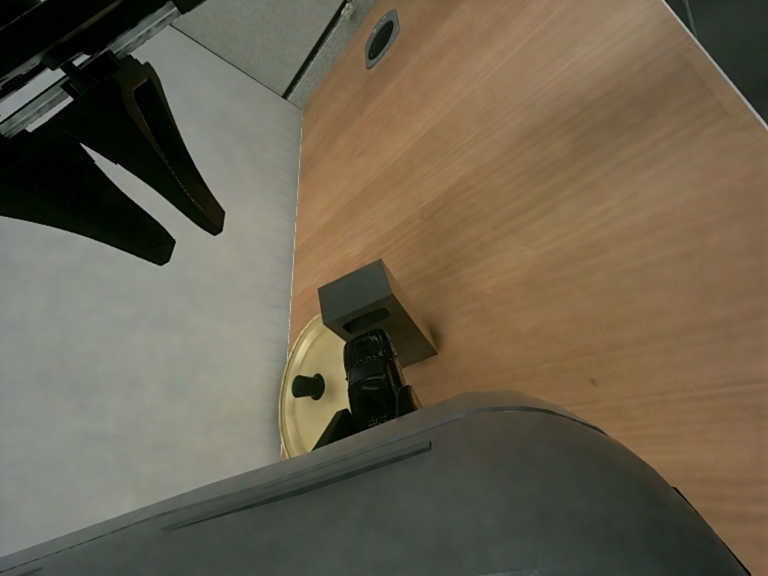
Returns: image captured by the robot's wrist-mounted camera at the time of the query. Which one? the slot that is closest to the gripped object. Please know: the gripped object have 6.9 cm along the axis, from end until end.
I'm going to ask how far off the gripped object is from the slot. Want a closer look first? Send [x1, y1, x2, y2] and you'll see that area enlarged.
[260, 270, 450, 460]
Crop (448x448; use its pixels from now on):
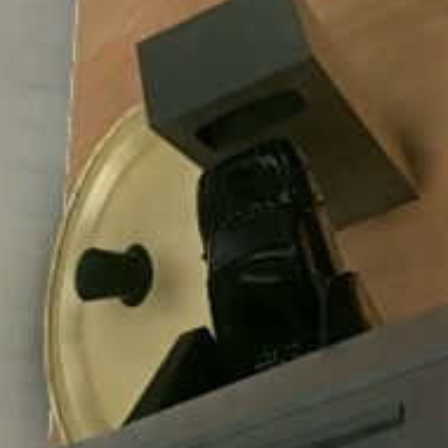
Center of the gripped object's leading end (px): (244, 152)
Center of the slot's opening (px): (250, 119)
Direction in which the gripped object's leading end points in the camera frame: [-0.25, -0.78, 0.58]
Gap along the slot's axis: 9 mm
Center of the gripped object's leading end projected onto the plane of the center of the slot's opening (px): (237, 122)

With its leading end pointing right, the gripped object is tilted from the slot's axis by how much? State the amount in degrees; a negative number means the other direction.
-1

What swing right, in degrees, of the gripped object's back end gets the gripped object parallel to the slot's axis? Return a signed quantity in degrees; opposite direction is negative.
-1
